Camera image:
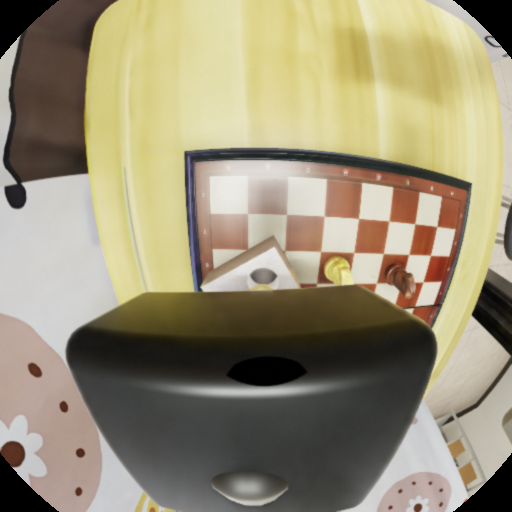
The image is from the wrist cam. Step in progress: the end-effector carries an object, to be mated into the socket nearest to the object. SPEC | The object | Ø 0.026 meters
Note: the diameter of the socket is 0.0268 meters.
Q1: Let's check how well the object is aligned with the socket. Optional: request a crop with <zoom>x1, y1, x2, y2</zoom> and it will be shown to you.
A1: <zoom>210, 230, 310, 330</zoom>
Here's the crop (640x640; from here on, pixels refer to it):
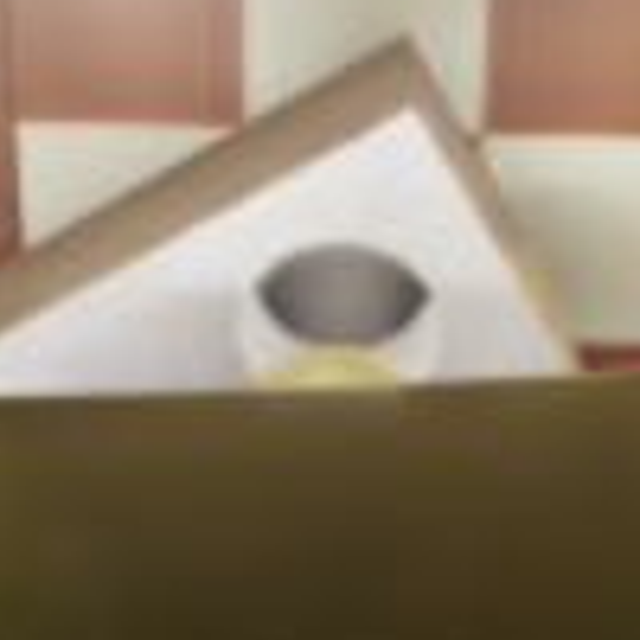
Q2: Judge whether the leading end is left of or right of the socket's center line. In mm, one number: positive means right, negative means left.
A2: 0.0
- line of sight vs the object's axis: 43 degrees
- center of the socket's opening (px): [340, 334]
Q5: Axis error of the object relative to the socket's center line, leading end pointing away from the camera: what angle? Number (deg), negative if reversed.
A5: -12
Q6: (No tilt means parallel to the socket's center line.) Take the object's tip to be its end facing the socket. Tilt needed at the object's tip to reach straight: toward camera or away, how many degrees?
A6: Away, 12°
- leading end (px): [336, 418]
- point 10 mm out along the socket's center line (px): [338, 371]
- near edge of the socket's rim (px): [344, 242]
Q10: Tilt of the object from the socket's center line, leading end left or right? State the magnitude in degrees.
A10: left, 1 degree
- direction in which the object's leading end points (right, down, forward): [0.04, -0.54, 0.84]
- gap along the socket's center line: 11.5 mm
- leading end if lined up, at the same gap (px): [338, 377]
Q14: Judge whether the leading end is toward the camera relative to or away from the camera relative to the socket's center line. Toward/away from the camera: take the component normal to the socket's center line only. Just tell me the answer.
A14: away
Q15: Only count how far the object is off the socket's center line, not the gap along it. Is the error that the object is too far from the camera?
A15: Yes
